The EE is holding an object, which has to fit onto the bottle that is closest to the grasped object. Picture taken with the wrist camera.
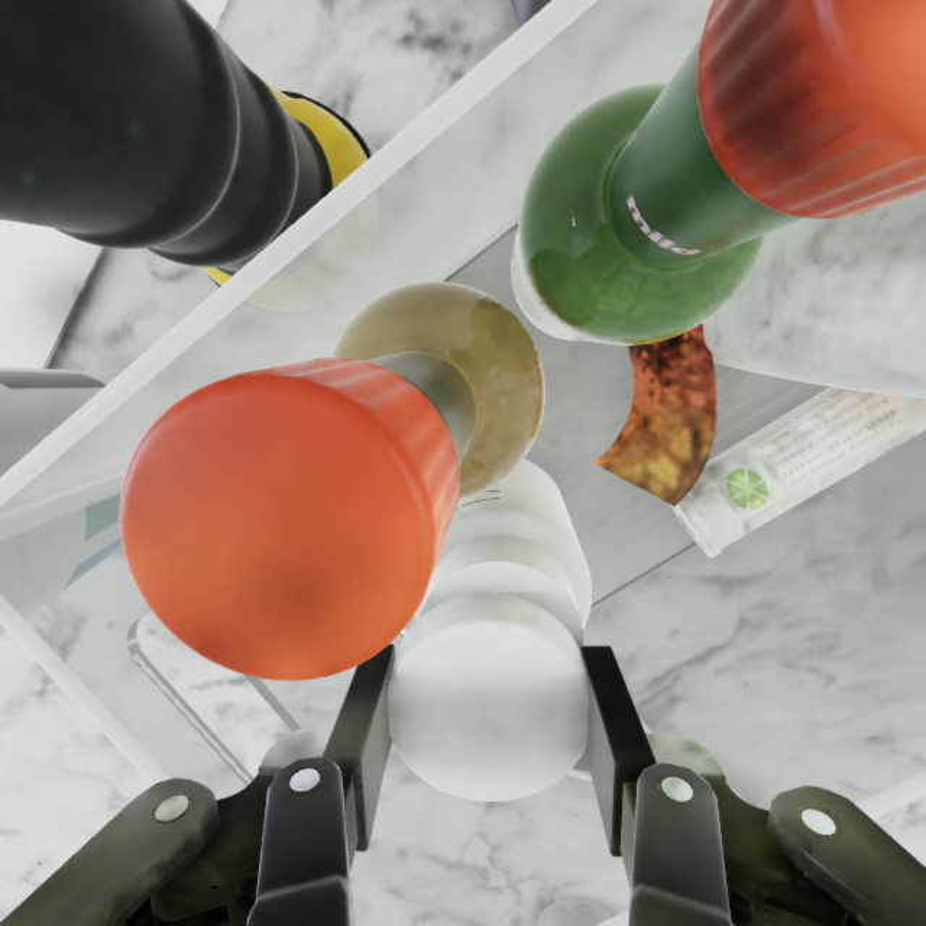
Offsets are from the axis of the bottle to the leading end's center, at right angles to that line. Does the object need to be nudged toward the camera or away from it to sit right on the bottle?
Toward it
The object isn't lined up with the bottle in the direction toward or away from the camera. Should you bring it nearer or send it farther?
Nearer
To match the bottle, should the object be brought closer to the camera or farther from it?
Closer
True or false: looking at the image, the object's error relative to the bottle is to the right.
False
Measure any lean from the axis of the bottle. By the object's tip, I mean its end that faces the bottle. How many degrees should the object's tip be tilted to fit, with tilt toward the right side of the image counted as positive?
1.8°
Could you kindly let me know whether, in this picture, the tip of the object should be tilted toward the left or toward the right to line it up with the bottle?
The tip should be tilted toward the right.
